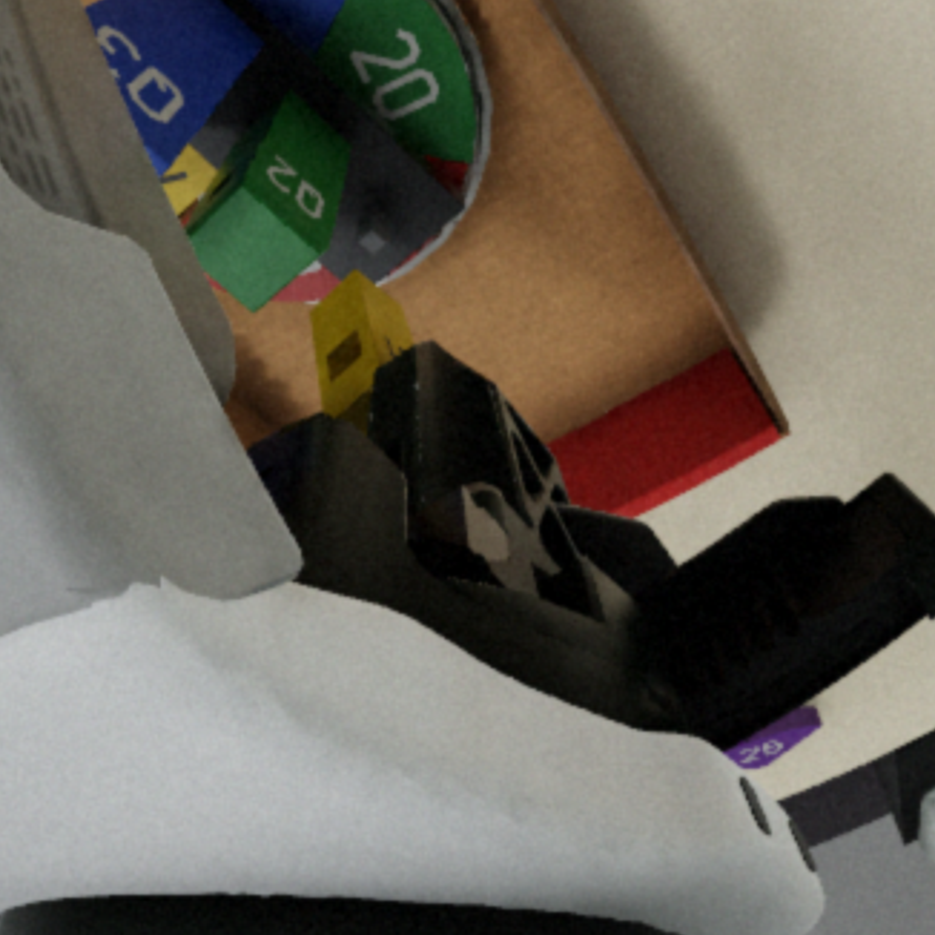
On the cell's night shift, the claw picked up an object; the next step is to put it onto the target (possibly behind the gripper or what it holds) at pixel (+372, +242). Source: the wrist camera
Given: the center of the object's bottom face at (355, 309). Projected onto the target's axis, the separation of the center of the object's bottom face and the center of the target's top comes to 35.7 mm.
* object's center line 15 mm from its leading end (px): (364, 345)
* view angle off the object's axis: 30 degrees
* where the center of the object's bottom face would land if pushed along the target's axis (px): (366, 233)

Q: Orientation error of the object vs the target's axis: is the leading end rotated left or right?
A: left

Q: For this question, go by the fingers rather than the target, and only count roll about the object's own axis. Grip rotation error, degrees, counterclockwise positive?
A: +9°

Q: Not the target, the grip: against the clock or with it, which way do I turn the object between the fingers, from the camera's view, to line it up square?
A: with

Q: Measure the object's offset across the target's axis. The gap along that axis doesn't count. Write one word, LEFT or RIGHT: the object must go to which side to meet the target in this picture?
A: RIGHT

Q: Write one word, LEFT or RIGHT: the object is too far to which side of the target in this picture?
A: LEFT

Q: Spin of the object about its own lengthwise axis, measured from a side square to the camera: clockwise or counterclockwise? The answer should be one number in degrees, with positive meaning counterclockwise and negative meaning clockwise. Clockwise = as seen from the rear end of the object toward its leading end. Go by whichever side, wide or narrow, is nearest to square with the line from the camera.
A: 35

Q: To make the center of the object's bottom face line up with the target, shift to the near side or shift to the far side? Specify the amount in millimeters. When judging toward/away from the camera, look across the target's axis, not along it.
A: 2.3 mm to the far side

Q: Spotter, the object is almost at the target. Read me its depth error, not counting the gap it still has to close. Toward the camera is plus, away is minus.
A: +2.3 mm

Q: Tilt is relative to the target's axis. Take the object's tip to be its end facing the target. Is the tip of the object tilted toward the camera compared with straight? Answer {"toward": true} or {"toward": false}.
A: {"toward": false}

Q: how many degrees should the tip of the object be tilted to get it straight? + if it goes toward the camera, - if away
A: +4°
